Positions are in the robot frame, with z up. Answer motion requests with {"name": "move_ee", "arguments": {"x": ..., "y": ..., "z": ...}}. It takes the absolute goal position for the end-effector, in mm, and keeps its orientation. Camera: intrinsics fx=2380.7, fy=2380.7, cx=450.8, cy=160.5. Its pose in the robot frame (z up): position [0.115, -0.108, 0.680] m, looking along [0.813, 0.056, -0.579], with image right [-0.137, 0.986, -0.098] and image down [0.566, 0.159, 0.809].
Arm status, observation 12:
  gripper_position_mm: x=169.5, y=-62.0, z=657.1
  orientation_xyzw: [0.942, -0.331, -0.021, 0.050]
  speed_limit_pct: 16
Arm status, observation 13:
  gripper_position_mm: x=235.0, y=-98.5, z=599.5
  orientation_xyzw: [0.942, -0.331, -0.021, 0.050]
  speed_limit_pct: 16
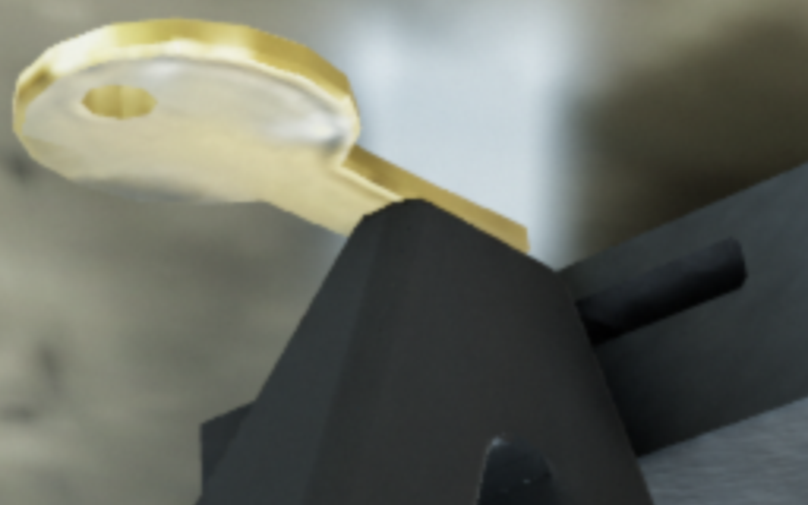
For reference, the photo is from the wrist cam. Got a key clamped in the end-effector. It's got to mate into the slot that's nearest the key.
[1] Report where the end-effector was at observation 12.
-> x=169.5, y=-62.0, z=657.1
